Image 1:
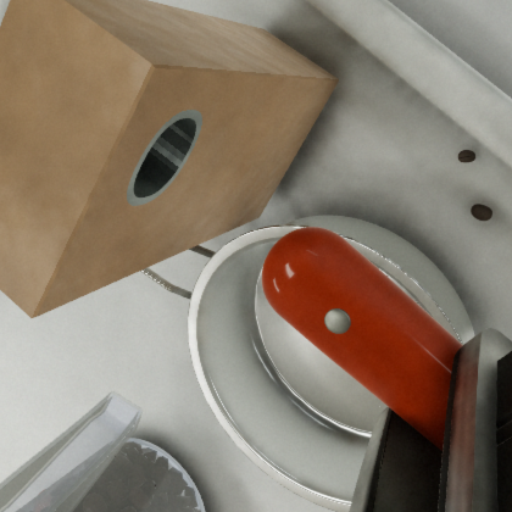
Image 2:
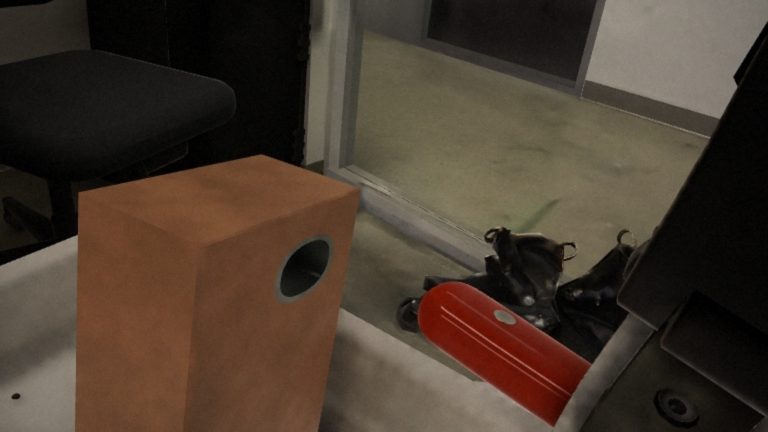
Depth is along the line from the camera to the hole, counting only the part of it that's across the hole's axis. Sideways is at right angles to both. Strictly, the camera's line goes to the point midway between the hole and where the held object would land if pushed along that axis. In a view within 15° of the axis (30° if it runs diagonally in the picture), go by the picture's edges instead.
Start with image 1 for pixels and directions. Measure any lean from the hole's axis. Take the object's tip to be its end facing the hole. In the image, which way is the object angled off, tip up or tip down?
Tip up

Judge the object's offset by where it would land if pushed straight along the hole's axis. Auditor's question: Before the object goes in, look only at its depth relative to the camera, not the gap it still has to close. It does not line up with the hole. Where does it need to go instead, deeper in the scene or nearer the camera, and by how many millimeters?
Deeper in the scene, 4.2 mm

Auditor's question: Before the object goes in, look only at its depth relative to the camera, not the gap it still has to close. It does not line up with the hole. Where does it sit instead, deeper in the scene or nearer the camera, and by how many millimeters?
Nearer the camera, 4.2 mm

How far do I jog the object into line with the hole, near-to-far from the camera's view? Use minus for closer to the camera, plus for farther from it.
+4.2 mm

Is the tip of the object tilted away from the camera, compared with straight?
No
